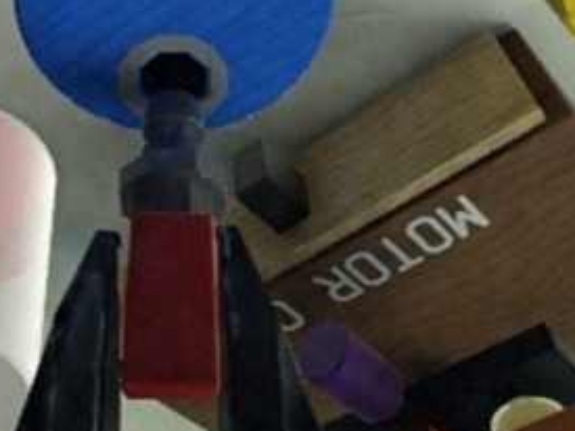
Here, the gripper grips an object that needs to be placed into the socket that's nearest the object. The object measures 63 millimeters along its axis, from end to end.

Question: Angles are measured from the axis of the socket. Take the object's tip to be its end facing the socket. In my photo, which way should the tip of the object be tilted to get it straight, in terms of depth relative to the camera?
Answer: Away from the camera

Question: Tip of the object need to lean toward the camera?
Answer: No

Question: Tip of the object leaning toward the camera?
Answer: Yes

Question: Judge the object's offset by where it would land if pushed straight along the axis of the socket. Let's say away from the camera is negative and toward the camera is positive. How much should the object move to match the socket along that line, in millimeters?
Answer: +4 mm

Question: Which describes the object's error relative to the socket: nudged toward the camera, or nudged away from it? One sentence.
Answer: It's nudged away from the camera.
